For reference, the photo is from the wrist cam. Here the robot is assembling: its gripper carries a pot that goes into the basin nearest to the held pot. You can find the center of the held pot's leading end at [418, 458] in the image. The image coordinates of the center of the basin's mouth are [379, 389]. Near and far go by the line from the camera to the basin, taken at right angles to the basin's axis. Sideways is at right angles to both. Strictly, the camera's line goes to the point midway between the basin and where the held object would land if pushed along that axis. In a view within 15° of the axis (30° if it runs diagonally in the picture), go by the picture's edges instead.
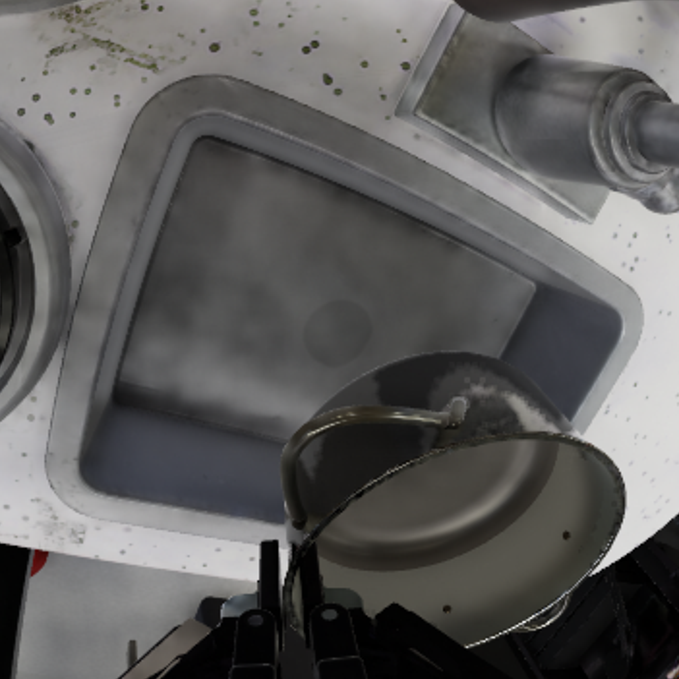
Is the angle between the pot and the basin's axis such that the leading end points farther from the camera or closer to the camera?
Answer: Closer
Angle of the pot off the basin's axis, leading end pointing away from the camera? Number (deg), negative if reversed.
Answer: -4
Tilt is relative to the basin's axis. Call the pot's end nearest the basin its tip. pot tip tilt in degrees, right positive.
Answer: 8
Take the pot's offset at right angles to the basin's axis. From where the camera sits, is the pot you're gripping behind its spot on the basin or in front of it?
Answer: Behind
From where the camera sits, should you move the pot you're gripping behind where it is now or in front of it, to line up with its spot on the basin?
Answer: In front
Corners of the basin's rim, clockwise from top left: [185, 100], [634, 319], [482, 558], [71, 490]
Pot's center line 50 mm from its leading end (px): [455, 549]
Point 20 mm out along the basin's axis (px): [395, 411]
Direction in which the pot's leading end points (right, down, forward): [-0.19, -0.71, 0.68]
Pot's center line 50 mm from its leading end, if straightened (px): [469, 534]
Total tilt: 10°
